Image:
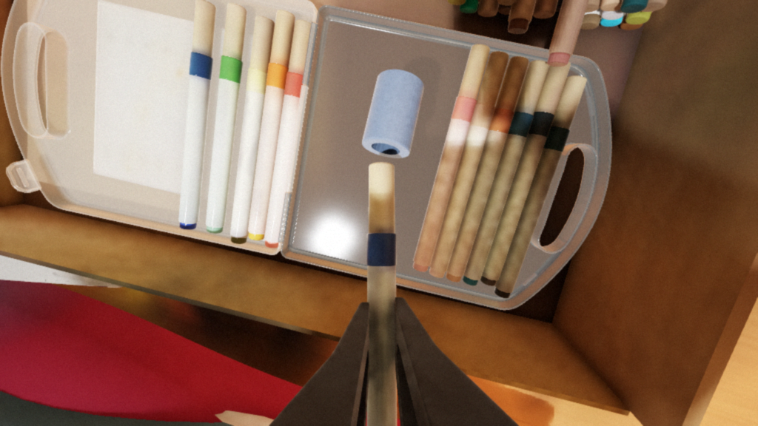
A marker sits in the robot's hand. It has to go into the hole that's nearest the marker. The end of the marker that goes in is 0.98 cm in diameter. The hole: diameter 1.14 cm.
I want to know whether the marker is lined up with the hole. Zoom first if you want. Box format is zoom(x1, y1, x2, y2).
zoom(280, 120, 440, 280)
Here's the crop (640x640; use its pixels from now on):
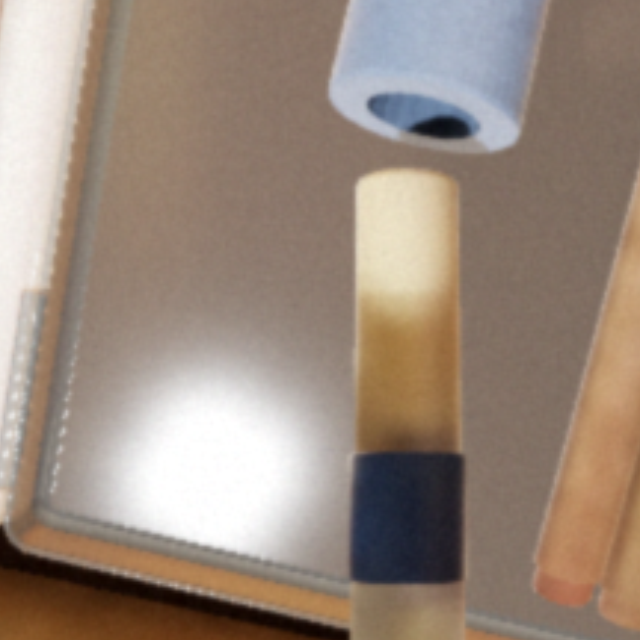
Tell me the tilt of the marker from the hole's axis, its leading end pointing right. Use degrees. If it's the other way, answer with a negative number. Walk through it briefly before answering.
Leading end at (407, 179)
30 mm back along its center line: (407, 493)
If it were straight, that would be at (336, 485)
The difference has a component of 71.4 px right
At about 10.79 px/mm, that's 71.4 / 10.79 = 6.6 mm
Its rear end leans asin(6.6 / 30) = 13° that way, so its leading end points left
Answer: -13
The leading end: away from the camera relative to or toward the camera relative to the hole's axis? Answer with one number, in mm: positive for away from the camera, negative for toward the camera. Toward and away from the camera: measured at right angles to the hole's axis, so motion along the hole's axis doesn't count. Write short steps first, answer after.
Leading end at (407, 179), hole at (423, 116)
Gap along the axis ≈ 7.3 mm
Pushed straight in, it lands at (423, 107)
Its miss has a component of 9.4 px toward the camera
Scale that way ≈ 3.48 px/mm
Offset = 9.4 / 3.48 = 2.7 mm
Answer: -2.7
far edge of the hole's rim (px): (419, 135)
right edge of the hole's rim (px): (480, 130)
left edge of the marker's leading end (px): (355, 178)
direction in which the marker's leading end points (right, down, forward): [0.00, -1.00, 0.10]
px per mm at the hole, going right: 10.2
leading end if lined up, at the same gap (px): (407, 187)
